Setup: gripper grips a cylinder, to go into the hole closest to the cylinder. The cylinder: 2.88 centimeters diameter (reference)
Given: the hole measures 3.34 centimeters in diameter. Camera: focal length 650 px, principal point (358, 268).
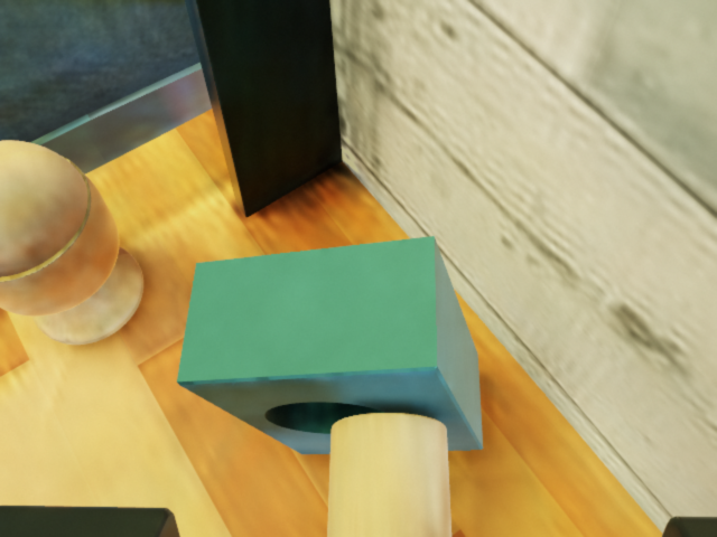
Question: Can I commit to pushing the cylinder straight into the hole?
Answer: Not yet. Shift the cylinder 15.3 mm to the left and 5.8 mm further from the camera. Then slide it straight in.
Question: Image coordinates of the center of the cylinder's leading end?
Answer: (388, 427)
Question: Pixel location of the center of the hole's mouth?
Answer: (329, 419)
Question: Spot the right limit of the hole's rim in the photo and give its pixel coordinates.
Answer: (393, 421)
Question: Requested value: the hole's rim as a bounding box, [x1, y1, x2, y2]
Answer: [264, 402, 393, 434]
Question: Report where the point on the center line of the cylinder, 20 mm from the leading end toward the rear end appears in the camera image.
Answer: (389, 511)
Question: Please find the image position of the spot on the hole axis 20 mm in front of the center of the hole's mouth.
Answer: (324, 499)
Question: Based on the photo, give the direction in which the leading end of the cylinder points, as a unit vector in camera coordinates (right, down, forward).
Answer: [0.02, -0.88, 0.47]
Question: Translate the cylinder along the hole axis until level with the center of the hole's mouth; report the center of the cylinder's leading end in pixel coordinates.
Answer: (388, 415)
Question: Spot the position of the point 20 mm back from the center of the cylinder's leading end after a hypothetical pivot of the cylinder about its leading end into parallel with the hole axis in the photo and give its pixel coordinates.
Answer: (387, 511)
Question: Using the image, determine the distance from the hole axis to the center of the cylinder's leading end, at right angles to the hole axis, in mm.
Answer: 16.4 mm
